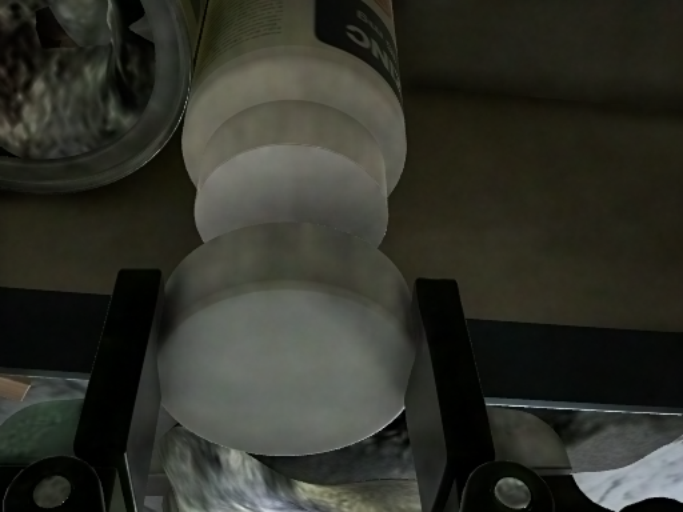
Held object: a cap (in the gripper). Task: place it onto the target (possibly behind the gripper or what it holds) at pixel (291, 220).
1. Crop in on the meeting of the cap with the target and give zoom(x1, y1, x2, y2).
zoom(50, 70, 450, 470)
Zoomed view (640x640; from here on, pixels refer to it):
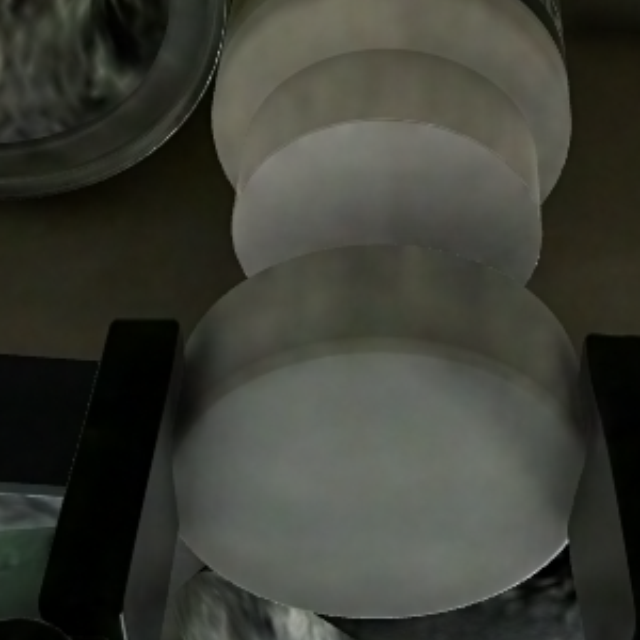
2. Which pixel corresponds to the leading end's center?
(380, 395)
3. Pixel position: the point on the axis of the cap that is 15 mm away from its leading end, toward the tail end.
(379, 495)
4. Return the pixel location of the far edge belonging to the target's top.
(383, 345)
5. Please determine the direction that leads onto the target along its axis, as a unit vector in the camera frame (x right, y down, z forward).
[-0.01, -0.73, 0.69]
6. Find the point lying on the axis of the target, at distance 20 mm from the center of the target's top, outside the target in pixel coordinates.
(382, 356)
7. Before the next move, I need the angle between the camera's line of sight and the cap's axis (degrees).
46°
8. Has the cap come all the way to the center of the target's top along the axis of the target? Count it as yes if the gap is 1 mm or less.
no
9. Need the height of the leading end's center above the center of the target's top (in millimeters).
26.0 mm
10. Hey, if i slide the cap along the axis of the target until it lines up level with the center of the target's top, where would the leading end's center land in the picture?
(387, 242)
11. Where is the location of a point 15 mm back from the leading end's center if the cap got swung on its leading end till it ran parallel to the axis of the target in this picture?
(376, 502)
